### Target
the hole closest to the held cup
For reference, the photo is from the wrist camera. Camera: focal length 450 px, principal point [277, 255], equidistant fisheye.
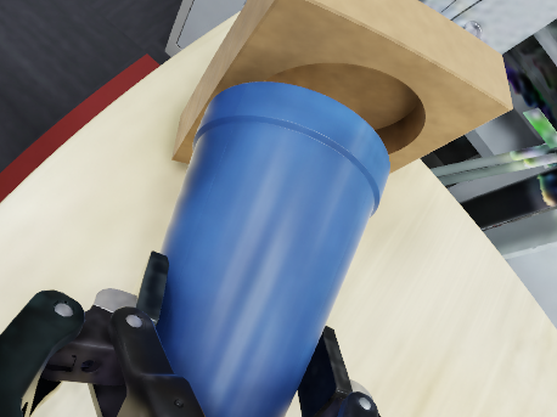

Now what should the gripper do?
Swing the held cup's back end 13° right and 6° away from the camera, pivoting on its leading end. Shift the held cup 17.6 mm right and 8.0 mm away from the camera. Then push it straight in.
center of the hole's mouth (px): [335, 120]
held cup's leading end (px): [295, 149]
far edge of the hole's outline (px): [330, 161]
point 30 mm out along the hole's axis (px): [333, 176]
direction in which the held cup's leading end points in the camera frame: [0.32, -0.89, 0.33]
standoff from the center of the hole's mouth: 21.8 mm
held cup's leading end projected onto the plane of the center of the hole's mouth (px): [298, 108]
